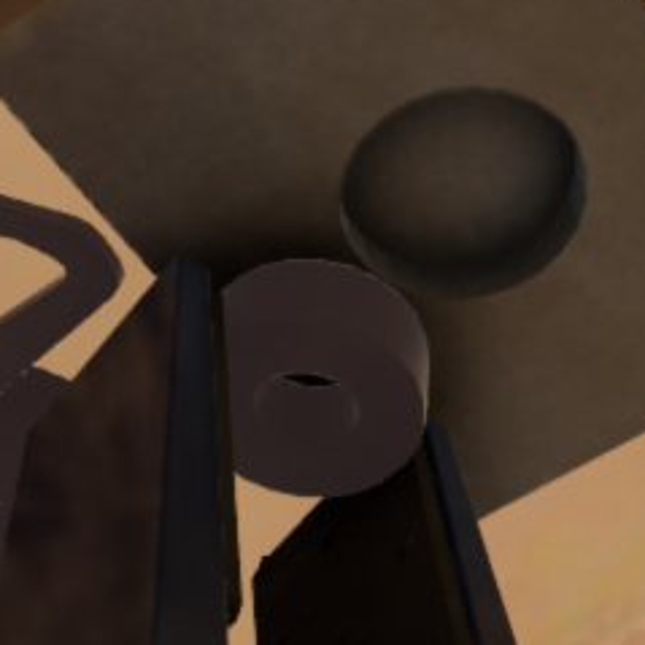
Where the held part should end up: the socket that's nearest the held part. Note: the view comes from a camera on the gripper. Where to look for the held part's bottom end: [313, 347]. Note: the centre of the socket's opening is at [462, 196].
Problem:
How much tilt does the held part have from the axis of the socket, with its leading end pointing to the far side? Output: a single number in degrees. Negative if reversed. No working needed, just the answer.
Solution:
-4
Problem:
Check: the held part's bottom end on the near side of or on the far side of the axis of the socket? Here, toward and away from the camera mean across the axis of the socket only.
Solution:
Far side
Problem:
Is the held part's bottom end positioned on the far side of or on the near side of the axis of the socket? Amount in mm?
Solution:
Far side, 12.5 mm
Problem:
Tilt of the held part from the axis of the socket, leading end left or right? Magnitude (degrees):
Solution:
Right, 9°
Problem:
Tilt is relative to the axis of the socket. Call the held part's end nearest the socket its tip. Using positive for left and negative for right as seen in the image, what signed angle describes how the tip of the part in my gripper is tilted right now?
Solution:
-9°
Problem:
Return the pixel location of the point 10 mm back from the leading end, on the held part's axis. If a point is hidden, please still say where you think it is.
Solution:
[305, 414]
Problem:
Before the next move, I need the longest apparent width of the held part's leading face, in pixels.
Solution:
230 px
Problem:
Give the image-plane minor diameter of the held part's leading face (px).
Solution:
173 px
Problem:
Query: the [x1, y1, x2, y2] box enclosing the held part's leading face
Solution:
[200, 257, 428, 431]
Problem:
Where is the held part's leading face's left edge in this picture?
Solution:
[202, 354]
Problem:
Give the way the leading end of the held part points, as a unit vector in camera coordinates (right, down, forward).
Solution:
[0.16, -0.57, 0.81]
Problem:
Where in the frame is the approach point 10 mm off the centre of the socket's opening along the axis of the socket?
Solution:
[477, 251]
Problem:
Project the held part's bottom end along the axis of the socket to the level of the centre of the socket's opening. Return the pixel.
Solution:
[311, 327]
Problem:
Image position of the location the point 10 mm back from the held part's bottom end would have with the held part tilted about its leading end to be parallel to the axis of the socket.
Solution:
[320, 407]
